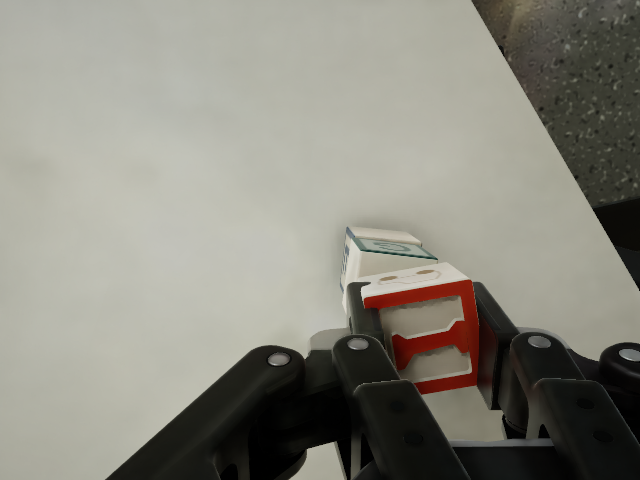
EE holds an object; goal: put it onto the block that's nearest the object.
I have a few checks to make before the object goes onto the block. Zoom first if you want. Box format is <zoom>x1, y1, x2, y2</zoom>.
<zoom>280, 190, 500, 410</zoom>
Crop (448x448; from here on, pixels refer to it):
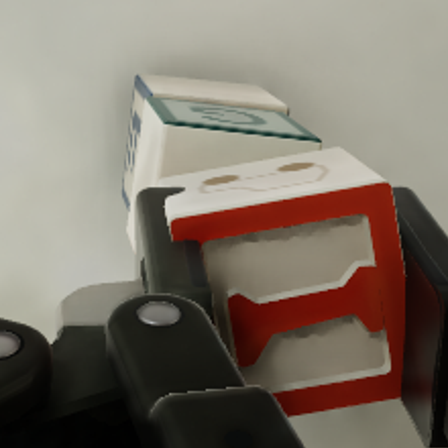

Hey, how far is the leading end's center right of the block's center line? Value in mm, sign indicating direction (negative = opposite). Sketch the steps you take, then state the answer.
Leading end at (263,252), block at (232,209)
Gap along the axis ≈ 26.9 mm
Pushed straight on, it lands at (231,208)
Its miss has a component of 1.4 px left
Scale that way ≈ 5.37 px/mm
Offset = 1.4 / 5.37 = 0.3 mm
Answer: -0.3

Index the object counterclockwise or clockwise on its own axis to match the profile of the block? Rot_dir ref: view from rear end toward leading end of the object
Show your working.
Across its leading end, its midline runs from (172,267) to (356,235)
Matched to the block, that would run from (171,240) to (356,263)
So it's rolled about 18° counterclockwise
Answer: Clockwise

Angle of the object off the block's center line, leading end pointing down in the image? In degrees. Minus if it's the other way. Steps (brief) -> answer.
Leading end at (263,252)
20 mm back along its center line: (284,286)
If it were straight, that would be at (295,293)
The difference has a component of 6.9 px up in the image
At about 6.69 px/mm, that's 6.9 / 6.69 = 1.0 mm
Its rear end leans asin(1.0 / 20) = 3° that way, so its leading end points down in the image
Answer: 3

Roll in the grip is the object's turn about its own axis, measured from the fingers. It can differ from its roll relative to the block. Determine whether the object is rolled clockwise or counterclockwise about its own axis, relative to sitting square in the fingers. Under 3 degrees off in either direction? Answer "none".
Counterclockwise

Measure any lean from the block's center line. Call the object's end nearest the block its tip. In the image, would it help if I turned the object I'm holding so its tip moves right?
No

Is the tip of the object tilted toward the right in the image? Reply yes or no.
yes

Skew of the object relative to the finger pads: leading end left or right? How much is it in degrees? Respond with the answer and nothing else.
Right, 2 degrees
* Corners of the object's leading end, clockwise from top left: (156,178), (341,145), (370,325), (187,356)
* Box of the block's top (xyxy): [141, 120, 325, 296]
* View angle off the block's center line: 19 degrees
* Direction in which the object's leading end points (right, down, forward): [0.01, -0.12, 0.99]
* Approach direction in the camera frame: [-0.06, -0.17, 0.98]
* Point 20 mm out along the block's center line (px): (256,241)
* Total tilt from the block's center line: 5 degrees
